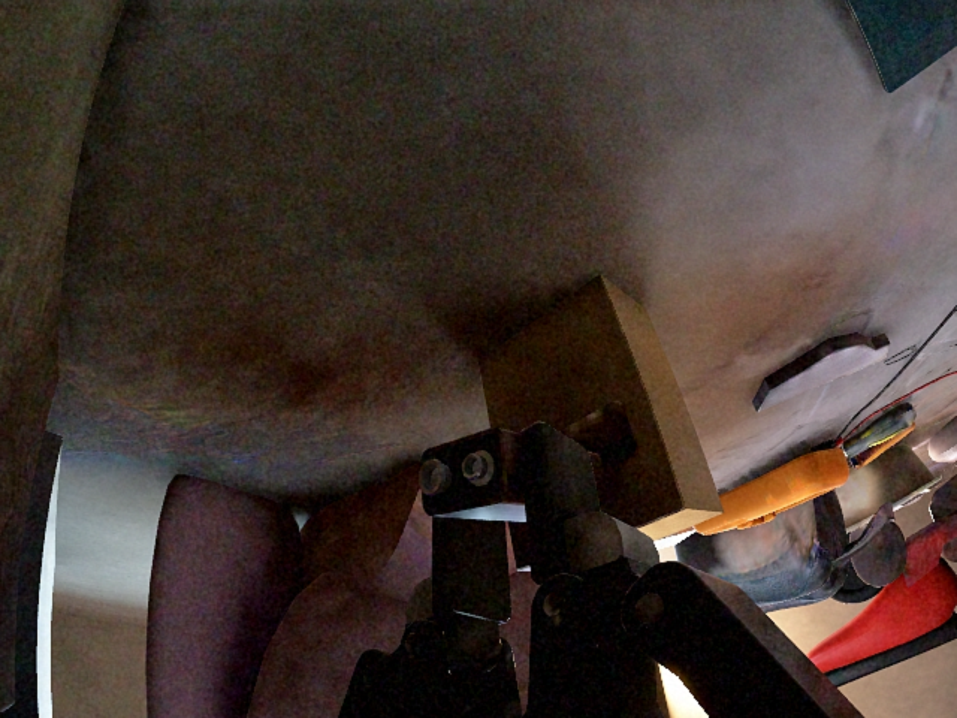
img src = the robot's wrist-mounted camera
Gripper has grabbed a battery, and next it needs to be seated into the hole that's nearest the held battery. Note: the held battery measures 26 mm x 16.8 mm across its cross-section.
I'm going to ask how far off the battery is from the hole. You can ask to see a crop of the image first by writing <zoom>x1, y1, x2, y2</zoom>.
<zoom>340, 300, 670, 630</zoom>
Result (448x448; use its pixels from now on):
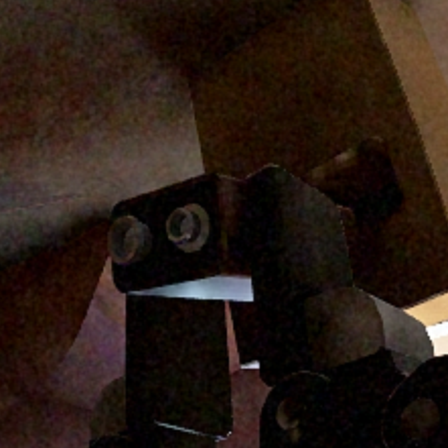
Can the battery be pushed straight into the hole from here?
No. Tilt the battery's back end 3.9° further from the camera, pivoting on its leading end. Turn it 9.4° anticlockwise, as seen from its back end. Shift the battery 14.4 mm toward the top of the picture and 3.4 mm nearer to the camera. Then guide it straight in.
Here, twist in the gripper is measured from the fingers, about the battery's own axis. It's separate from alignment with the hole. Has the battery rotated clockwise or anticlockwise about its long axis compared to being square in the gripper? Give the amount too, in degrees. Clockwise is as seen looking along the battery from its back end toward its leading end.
clockwise, 12.2°
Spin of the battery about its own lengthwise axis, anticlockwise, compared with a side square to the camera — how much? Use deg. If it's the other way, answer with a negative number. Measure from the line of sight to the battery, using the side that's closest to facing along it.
17.3
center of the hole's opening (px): [341, 195]
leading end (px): [308, 256]
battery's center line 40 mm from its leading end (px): [182, 238]
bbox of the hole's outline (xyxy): [285, 130, 406, 257]
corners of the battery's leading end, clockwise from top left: [256, 231], [355, 204], [366, 283], [263, 303]
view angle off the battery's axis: 32.5°
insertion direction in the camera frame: [0.71, 0.29, 0.64]
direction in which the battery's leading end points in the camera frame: [0.67, 0.28, 0.69]
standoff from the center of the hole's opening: 2.3 mm
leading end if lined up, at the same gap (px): [335, 194]
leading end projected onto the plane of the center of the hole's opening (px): [314, 257]
